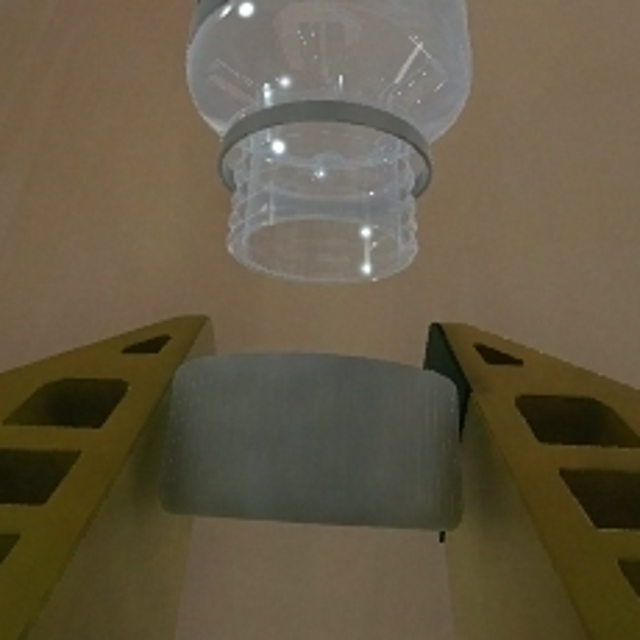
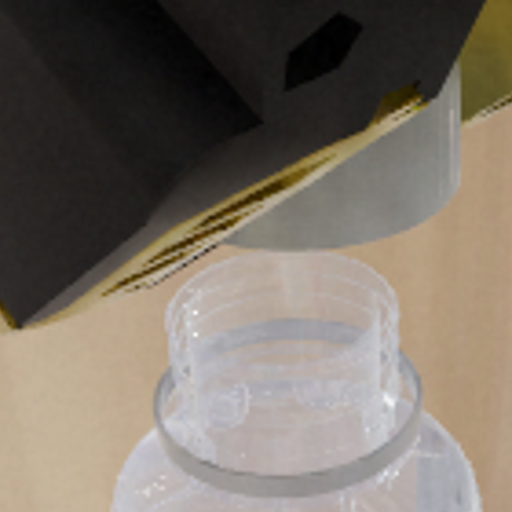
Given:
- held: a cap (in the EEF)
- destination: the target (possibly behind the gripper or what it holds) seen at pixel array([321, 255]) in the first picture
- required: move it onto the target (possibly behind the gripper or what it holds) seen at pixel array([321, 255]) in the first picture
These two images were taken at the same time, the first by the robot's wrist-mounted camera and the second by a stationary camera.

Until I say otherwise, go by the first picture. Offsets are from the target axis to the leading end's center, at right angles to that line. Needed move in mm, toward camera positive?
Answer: -5.3 mm
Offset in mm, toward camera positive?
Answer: 5.3 mm
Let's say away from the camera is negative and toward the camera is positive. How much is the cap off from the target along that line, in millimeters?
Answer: +5.3 mm
